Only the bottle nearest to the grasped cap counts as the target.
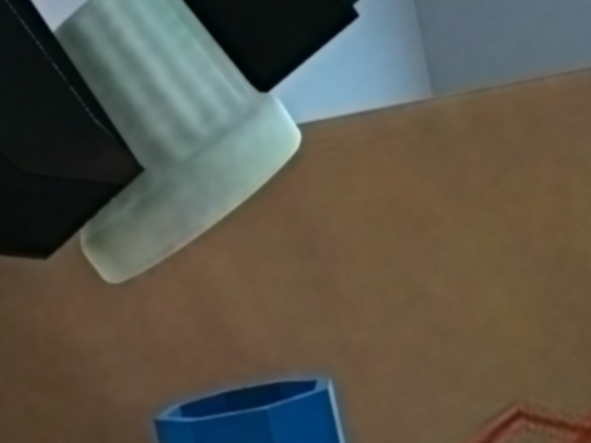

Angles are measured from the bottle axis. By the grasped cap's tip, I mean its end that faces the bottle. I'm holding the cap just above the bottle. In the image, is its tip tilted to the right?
Yes

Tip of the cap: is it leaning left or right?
Right.

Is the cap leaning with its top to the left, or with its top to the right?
Top to the left

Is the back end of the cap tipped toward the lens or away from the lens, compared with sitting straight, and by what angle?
Toward the lens, 15°

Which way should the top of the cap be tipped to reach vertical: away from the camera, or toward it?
away
